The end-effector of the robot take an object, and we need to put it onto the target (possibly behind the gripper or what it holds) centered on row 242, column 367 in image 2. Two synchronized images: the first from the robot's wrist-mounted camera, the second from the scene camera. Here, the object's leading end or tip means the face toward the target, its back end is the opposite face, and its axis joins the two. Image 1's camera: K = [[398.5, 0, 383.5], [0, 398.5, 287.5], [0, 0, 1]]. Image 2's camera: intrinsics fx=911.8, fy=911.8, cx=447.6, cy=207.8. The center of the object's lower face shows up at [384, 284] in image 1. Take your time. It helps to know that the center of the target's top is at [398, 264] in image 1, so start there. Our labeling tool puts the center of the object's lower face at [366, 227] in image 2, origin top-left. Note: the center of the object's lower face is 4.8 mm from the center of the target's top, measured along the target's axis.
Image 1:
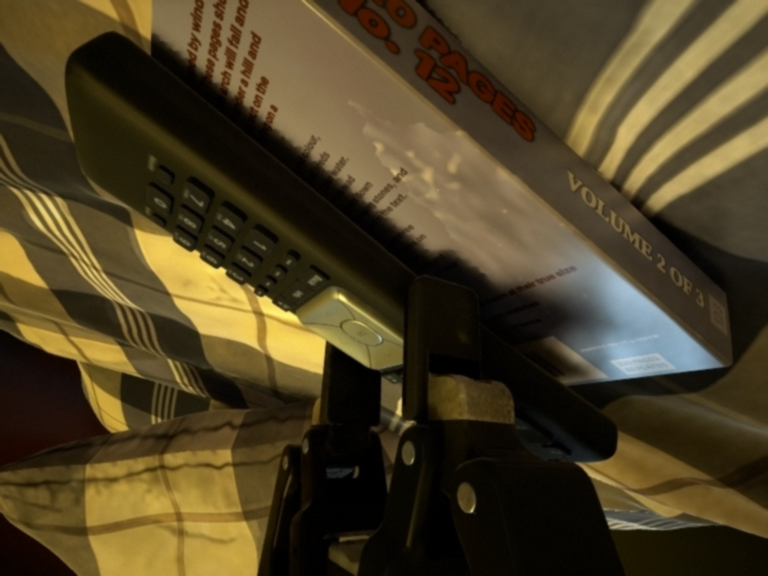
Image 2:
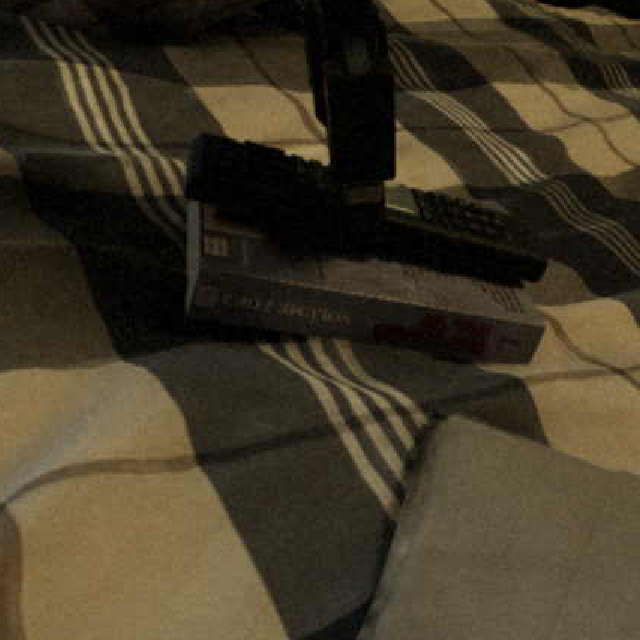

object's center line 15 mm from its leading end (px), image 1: [367, 320]
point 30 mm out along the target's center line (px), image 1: [364, 342]
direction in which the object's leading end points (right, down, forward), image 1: [0.38, -0.77, 0.52]
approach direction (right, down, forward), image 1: [0.35, -0.79, 0.50]
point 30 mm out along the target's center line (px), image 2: [385, 191]
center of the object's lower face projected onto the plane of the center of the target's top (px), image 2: [363, 235]
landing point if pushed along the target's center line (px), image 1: [389, 273]
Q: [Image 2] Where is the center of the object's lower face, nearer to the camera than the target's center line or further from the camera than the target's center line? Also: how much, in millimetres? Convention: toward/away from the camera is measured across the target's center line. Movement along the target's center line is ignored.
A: 6.7 mm further
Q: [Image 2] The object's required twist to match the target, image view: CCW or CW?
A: CCW
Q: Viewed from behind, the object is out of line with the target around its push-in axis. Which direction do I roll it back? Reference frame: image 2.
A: Counterclockwise
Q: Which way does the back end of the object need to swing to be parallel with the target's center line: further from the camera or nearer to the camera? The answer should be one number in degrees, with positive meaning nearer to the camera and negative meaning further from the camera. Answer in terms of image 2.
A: 0
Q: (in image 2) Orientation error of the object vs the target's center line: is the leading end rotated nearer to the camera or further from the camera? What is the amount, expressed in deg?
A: 0°
